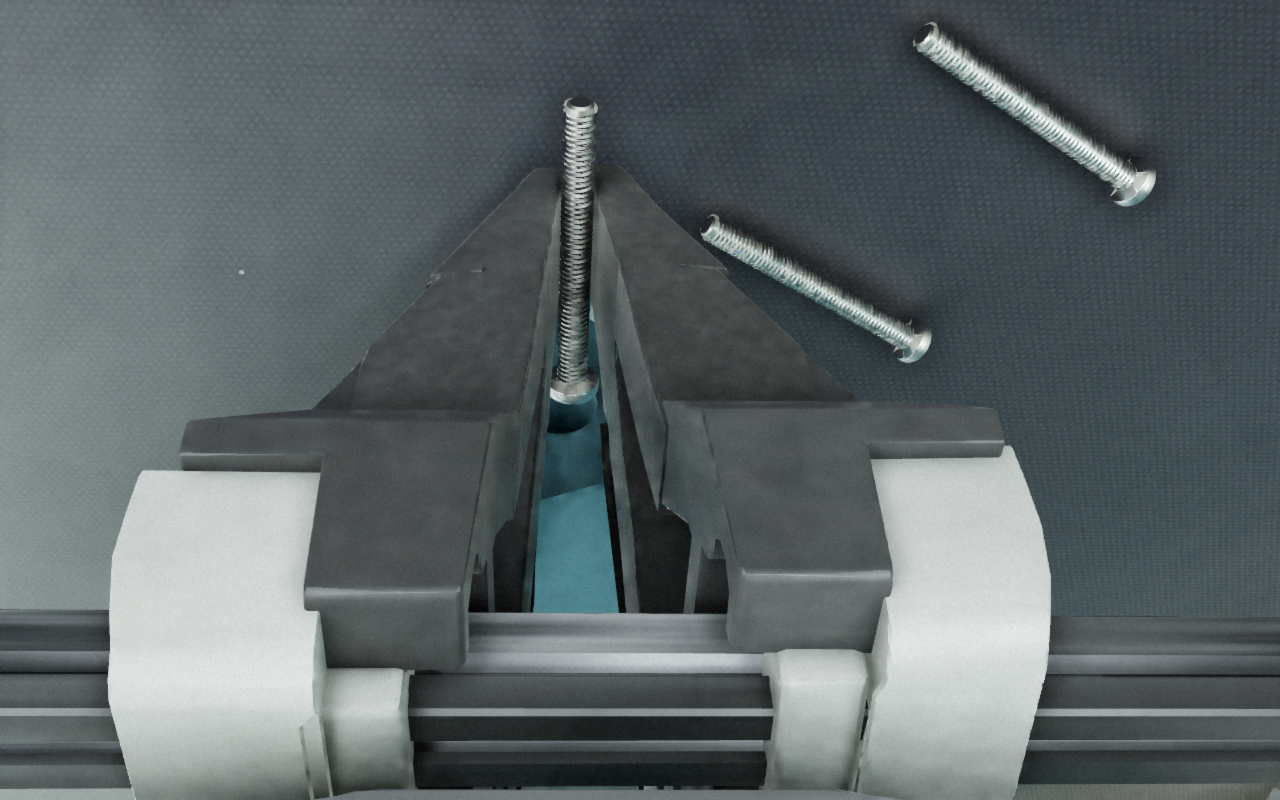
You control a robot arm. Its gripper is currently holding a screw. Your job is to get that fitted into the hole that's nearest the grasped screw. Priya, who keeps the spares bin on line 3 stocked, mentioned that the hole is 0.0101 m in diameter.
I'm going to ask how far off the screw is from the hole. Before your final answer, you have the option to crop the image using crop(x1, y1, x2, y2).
crop(420, 200, 740, 520)
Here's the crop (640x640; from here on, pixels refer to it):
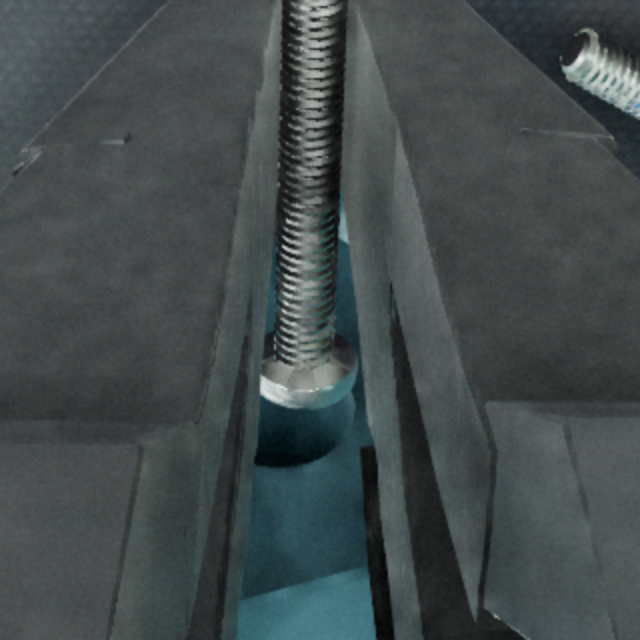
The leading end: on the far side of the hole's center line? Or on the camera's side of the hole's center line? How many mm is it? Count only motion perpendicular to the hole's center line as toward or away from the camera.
0 mm
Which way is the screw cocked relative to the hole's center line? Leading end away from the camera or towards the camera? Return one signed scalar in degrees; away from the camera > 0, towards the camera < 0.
-13
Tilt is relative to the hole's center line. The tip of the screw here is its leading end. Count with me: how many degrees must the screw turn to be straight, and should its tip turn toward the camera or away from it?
13 degrees, away from the camera.
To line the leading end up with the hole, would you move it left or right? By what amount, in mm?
left, 2 mm
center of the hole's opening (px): (278, 406)
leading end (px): (302, 388)
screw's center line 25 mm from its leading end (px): (312, 66)
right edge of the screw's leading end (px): (355, 390)
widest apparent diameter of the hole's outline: 153 px
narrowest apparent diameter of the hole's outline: 119 px
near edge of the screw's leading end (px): (302, 422)
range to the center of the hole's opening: 20.2 cm
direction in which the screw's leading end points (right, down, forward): [-0.05, 0.78, 0.63]
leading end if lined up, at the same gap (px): (279, 384)
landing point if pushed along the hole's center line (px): (302, 411)
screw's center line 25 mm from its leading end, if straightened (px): (310, 127)
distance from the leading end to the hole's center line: 2 mm
